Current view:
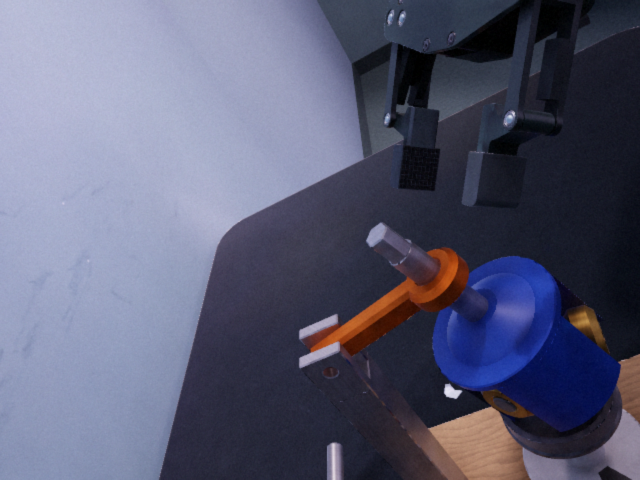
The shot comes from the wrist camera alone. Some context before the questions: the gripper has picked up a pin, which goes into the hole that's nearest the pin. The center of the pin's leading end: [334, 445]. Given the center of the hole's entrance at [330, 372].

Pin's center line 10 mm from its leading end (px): [335, 471]
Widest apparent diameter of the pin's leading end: 16 px
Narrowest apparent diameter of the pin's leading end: 8 px
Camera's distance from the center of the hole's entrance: 24.4 cm
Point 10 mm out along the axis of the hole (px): [331, 391]
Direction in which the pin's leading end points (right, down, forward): [0.01, -0.67, 0.74]
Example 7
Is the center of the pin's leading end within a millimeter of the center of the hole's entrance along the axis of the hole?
No
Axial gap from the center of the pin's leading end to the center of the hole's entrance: 35.1 mm
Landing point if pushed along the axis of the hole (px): [331, 371]
